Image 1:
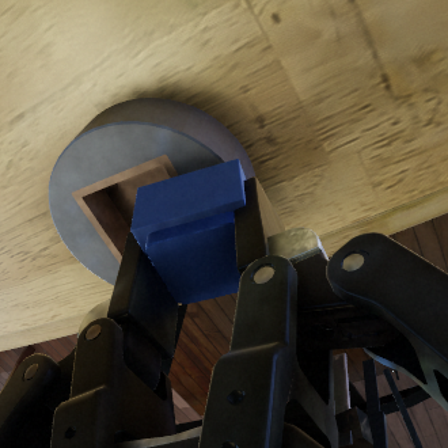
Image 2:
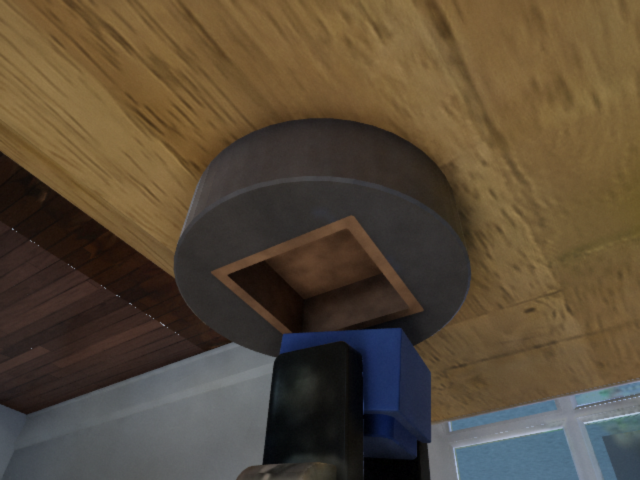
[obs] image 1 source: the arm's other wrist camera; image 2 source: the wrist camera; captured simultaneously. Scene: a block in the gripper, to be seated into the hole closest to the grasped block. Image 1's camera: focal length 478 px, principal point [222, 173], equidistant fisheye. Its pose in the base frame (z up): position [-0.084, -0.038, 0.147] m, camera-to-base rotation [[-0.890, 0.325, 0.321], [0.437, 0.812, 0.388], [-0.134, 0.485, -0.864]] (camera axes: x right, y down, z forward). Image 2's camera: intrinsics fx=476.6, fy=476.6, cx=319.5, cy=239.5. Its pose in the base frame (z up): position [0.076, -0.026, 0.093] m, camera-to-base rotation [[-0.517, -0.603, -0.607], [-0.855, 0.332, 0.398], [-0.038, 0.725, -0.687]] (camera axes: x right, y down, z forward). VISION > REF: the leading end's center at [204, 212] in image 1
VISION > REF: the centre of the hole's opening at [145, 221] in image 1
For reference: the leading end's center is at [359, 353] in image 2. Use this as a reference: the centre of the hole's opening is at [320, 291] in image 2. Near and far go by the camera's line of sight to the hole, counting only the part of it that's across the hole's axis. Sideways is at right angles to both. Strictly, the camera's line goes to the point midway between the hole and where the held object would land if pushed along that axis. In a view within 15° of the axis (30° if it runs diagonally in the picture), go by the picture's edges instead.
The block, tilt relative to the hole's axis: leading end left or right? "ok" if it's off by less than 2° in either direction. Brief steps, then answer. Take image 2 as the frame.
Leading end at [359, 353]
10 mm back along its center line: [357, 390]
If it were straight, that would be at [360, 387]
The difference has a component of 3.4 px left
At about 3.87 px/mm, that's 3.4 / 3.87 = 0.9 mm
Its tail end leans asin(0.9 / 10) = 5° that way, so its leading end points right
So: Right
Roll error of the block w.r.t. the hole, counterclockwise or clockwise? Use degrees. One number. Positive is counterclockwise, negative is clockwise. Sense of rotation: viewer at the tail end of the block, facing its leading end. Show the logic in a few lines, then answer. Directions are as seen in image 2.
Across its leading end, its midline runs from [307, 355] to [417, 351]
Matched to the hole, that would run from [311, 357] to [414, 348]
So it's rolled about 9° clockwise
So: -9
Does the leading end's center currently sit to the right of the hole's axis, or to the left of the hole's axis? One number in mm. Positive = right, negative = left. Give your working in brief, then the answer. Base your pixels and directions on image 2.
Leading end at [359, 353], hole at [320, 291]
Gap along the axis ≈ 5.0 mm
Pushed straight in, it lands at [359, 337]
Its miss has a component of 39.0 px right
Scale that way ≈ 3.79 px/mm
Offset = 39.0 / 3.79 = 10.3 mm
So: 10.3
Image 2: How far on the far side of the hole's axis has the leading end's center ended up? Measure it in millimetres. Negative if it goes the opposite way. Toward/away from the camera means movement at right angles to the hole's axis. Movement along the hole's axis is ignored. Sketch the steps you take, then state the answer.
Image 2: leading end at [359, 353], hole at [320, 291]
Image 1: leading end at [204, 212], hole at [145, 221]
Let g be the gap along the axis, d the offset away from image 2's camera, and s the offset to the right in image 2
s ≈ 10.3 mm
In image 2 it looks 16.1 mm out along the axis: 0.8 g + 0.6 d - 0.03 s = 16.1
In image 1 it looks 15.4 mm across the axis (right is positive): 0.93 d - 0.37 s = 15.4
Solving: g = 5.0 mm, d = 20.7 mm
So: 20.7
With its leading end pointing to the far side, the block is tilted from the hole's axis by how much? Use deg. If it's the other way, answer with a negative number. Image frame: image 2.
-11
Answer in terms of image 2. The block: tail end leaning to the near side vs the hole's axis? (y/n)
No
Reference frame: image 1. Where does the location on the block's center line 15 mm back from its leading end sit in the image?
[204, 245]
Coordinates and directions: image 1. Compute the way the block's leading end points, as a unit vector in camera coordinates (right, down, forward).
[-0.04, -0.57, 0.82]
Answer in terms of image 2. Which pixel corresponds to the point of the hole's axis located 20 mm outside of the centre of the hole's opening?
[317, 364]
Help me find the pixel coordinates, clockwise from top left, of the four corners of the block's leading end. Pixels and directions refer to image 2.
[282, 333], [401, 327], [431, 371], [328, 373]
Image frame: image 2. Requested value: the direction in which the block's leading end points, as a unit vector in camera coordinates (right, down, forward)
[0.12, -0.83, 0.54]
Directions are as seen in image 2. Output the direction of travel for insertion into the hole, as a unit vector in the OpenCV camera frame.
[0.04, -0.73, 0.69]
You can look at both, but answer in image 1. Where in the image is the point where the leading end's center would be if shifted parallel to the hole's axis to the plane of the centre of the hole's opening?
[206, 203]
